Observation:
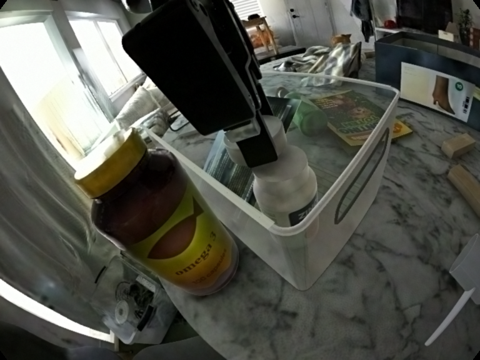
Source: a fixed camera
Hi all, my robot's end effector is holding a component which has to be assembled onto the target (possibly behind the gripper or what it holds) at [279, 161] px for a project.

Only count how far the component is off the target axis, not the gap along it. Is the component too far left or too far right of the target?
left
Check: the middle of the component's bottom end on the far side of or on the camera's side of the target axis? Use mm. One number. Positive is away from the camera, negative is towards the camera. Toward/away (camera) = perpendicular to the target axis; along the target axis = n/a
20.0
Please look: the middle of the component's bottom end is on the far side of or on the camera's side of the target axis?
far side
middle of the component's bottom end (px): (257, 146)
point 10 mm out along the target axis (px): (276, 150)
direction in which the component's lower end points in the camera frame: [0.33, 0.70, 0.64]
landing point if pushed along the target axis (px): (259, 150)
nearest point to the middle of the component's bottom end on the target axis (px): (277, 156)
